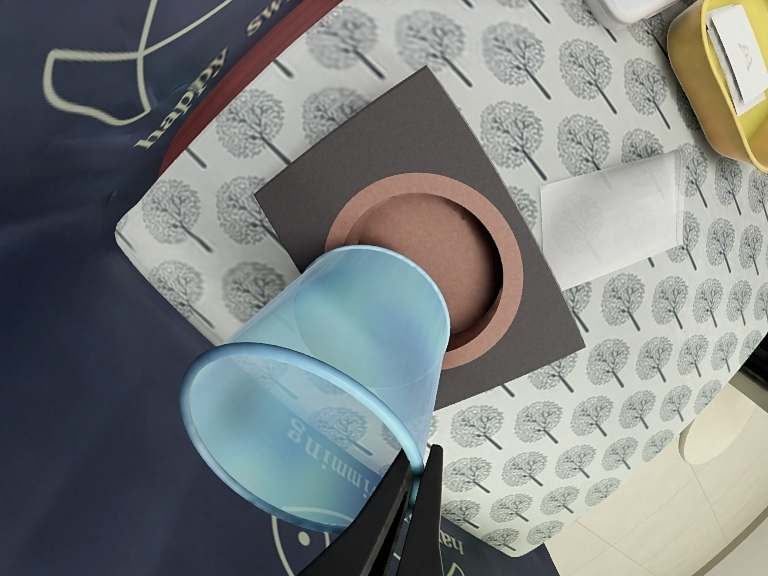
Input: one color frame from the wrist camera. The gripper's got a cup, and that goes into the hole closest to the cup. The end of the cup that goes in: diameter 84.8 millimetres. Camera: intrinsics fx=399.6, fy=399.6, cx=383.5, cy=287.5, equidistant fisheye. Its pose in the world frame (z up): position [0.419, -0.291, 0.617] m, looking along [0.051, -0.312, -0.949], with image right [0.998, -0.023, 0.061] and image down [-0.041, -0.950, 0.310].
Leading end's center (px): (368, 321)
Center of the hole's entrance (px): (418, 278)
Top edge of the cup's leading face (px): (364, 244)
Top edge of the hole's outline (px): (419, 192)
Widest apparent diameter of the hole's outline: 167 px
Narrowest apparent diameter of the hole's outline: 157 px
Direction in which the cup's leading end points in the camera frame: [0.24, -0.40, 0.88]
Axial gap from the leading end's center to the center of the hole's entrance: 11.3 mm
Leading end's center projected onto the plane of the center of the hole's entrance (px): (375, 314)
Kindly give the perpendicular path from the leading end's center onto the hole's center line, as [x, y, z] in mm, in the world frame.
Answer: [22.1, 22.2, 7.9]
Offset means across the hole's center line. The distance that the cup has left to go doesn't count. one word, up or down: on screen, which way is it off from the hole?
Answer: down
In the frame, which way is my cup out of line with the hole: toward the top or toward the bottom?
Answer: bottom
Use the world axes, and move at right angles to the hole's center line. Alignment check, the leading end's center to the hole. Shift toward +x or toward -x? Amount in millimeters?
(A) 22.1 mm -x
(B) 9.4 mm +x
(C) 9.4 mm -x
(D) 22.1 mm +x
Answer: D
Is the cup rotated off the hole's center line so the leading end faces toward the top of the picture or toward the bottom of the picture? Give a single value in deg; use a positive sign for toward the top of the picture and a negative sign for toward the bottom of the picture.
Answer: 7
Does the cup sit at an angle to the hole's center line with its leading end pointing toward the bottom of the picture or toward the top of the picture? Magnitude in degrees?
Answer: Up, 7°
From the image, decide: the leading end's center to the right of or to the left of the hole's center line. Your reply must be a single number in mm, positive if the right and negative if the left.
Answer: -23.1
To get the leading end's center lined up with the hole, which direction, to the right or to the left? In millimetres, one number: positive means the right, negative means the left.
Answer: 23.1
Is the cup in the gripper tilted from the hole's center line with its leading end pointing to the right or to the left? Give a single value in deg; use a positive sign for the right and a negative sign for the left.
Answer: -3
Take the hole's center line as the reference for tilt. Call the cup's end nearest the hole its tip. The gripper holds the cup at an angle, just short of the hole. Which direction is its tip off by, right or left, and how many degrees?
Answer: Left, 3 degrees
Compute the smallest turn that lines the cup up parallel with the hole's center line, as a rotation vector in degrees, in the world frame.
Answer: [-6, -3, -2]
